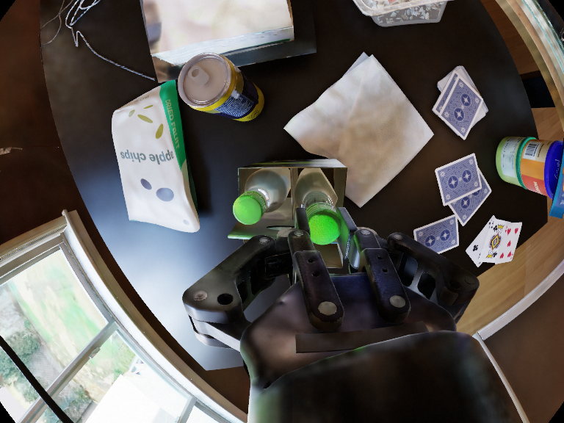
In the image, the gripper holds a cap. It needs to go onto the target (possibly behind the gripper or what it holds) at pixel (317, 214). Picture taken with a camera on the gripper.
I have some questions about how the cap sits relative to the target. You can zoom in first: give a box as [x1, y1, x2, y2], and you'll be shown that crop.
[270, 190, 370, 290]
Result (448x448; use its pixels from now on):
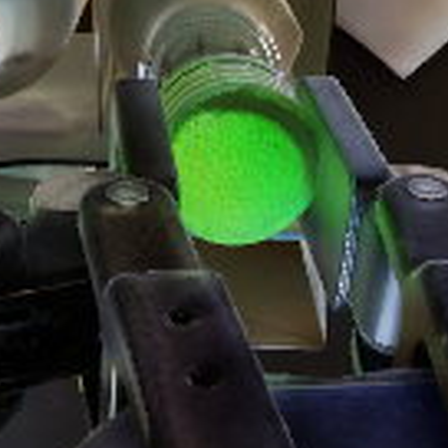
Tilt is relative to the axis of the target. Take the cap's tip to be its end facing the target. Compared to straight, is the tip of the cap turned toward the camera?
Yes
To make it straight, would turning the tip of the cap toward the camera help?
No
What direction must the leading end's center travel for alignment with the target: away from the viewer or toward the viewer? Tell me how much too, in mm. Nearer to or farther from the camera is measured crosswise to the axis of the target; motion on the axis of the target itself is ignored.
Away, 0.9 mm
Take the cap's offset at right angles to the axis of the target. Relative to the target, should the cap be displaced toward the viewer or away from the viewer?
Away from the viewer
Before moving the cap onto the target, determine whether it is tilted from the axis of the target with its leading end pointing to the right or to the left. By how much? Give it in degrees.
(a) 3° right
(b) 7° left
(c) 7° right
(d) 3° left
b
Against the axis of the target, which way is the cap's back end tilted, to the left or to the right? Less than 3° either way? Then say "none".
Right
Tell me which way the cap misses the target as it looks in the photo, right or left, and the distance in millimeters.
Right, 1.6 millimeters
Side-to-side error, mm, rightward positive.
1.6 mm
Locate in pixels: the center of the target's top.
(212, 108)
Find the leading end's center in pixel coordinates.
(223, 129)
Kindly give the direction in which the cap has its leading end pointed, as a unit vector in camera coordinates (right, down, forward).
[-0.01, -0.32, 0.95]
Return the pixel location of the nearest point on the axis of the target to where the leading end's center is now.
(214, 135)
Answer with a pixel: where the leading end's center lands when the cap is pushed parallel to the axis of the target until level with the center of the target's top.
(220, 102)
